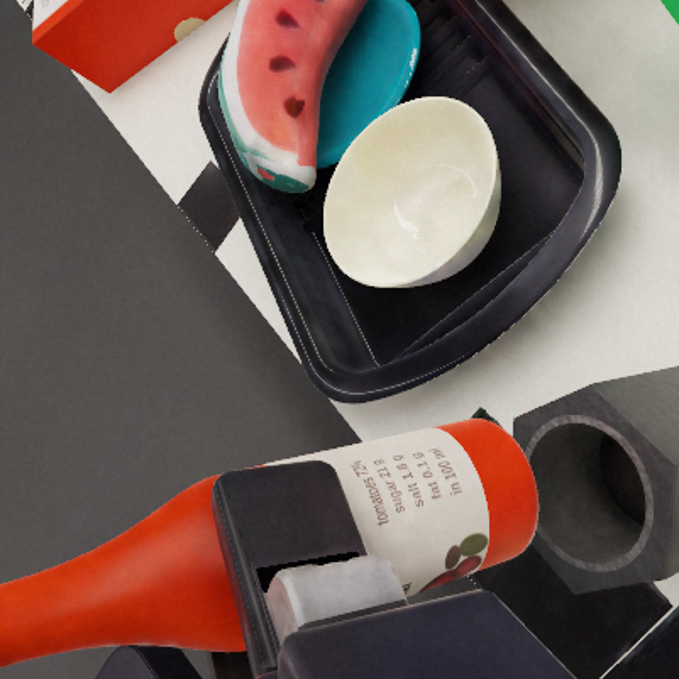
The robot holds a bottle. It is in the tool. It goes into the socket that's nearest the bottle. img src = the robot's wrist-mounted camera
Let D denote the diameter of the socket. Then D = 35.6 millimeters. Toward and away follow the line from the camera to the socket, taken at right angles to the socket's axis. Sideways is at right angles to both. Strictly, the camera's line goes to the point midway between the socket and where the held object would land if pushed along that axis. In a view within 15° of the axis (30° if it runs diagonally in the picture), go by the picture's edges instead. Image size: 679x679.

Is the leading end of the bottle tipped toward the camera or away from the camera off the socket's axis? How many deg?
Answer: toward, 11 deg

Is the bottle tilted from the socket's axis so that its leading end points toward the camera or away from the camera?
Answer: toward

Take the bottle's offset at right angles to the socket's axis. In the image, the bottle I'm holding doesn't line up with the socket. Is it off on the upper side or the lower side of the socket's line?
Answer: upper

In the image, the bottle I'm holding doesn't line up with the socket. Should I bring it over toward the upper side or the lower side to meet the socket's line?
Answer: lower
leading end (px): (499,485)
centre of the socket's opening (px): (582,493)
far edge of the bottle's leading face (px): (466,498)
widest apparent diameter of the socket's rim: 146 px
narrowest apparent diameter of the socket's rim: 111 px
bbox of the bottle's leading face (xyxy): [461, 420, 543, 551]
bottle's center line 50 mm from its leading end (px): (292,543)
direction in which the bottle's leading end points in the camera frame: [0.84, -0.15, 0.52]
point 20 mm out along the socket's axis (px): (531,512)

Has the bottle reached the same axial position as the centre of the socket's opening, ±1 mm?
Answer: no
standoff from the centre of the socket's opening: 27 mm
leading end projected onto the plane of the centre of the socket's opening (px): (572,462)
